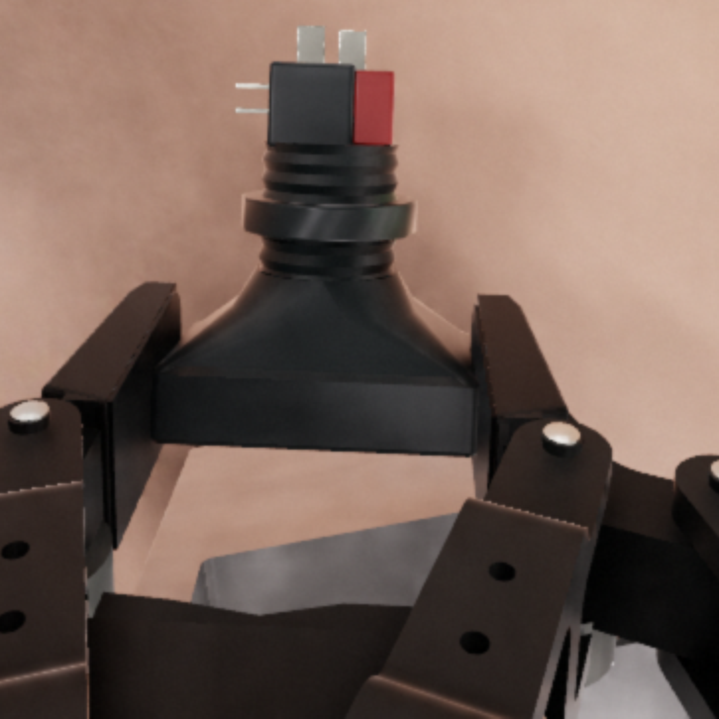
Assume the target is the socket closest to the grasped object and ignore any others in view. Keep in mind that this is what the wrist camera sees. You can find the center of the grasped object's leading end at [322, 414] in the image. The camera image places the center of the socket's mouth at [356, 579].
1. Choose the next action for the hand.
Tilt the grasped object's back end 10° left and 3° away from the camera, pivoting on its leading end. Turn it 6° counterclockwise, as seen from its back end. Move the grasped object 1.6 mm right and 12.5 mm towards the camera. Then slide it straight in.
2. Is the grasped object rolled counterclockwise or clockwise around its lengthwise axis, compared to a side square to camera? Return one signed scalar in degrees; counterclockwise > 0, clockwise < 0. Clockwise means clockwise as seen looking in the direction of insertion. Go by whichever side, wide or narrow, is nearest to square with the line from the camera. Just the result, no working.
-4
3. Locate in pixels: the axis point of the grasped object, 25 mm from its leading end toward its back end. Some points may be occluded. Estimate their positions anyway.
[327, 264]
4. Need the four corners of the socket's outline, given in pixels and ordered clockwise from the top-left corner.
[201, 559], [498, 504], [547, 604], [170, 677]
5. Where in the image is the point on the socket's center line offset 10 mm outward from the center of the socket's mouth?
[346, 513]
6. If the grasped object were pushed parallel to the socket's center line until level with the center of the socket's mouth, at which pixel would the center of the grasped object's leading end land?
[341, 547]
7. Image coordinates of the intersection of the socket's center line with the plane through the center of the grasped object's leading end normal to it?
[335, 435]
